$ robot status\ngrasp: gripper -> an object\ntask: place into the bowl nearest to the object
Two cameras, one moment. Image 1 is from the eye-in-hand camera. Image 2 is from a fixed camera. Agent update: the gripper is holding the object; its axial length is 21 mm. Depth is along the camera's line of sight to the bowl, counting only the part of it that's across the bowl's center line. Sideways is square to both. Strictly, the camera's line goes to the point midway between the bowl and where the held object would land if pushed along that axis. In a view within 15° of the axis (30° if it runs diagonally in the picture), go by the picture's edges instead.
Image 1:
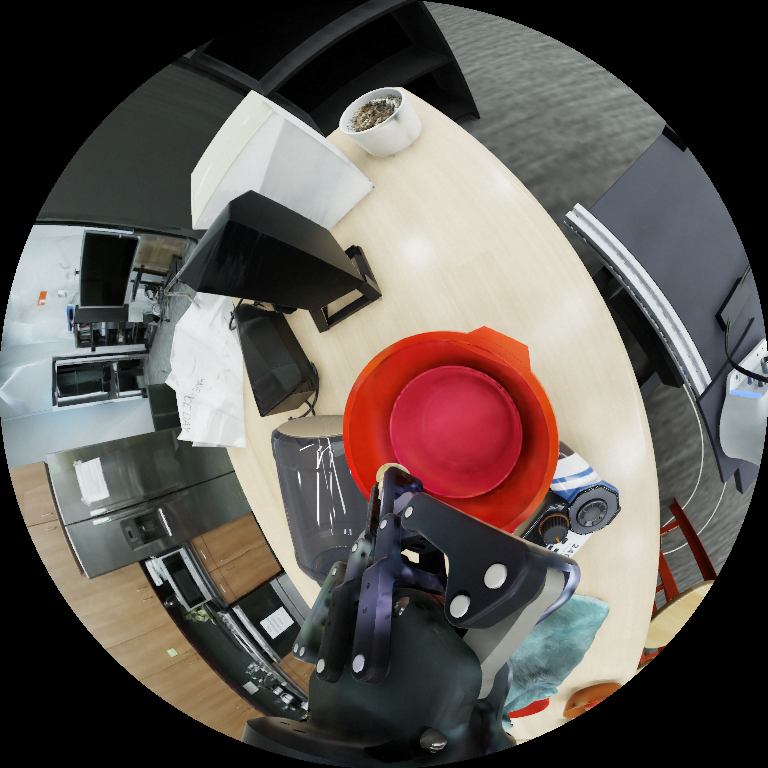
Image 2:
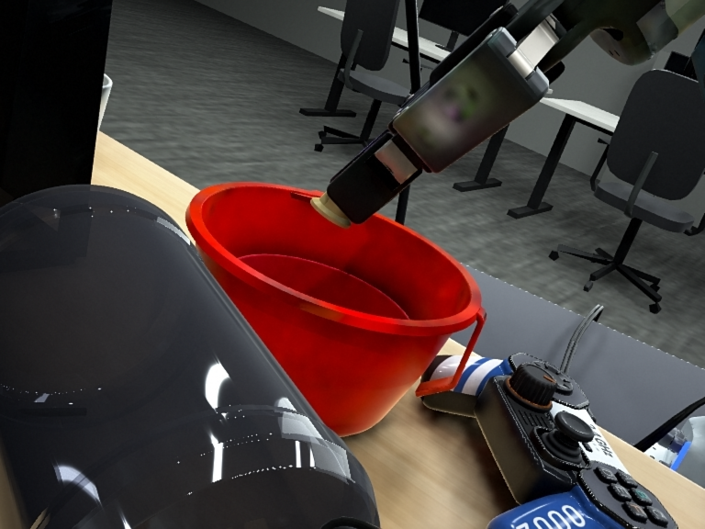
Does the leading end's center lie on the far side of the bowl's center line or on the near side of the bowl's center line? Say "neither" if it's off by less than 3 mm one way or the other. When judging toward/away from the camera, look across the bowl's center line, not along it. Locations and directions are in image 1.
far side
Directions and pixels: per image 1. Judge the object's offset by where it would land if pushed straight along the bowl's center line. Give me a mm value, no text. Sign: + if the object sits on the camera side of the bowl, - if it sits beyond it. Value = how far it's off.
-22.5
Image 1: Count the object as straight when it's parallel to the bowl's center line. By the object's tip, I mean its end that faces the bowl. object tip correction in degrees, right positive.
15
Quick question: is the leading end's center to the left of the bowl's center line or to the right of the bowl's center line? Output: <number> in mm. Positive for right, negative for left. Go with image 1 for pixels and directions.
-7.0
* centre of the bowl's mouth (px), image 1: [437, 452]
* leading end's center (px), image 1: [393, 478]
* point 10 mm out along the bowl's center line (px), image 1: [432, 457]
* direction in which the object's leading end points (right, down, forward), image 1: [0.24, -0.20, 0.95]
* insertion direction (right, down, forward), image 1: [0.49, -0.10, 0.87]
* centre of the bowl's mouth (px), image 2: [339, 245]
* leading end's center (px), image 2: [329, 214]
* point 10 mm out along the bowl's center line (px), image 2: [345, 227]
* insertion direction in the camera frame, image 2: [-0.32, 0.88, 0.36]
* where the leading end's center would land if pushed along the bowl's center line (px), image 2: [315, 254]
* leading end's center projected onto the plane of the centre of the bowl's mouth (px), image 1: [408, 465]
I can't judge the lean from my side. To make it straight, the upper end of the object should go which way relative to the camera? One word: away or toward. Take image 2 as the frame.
toward
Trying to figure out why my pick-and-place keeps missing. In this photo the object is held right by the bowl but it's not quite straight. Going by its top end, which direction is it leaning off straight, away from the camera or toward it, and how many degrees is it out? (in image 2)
Away from the camera, 4°
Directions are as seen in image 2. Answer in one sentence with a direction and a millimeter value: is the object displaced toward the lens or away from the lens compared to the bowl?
It is displaced 21.8 mm toward the lens.
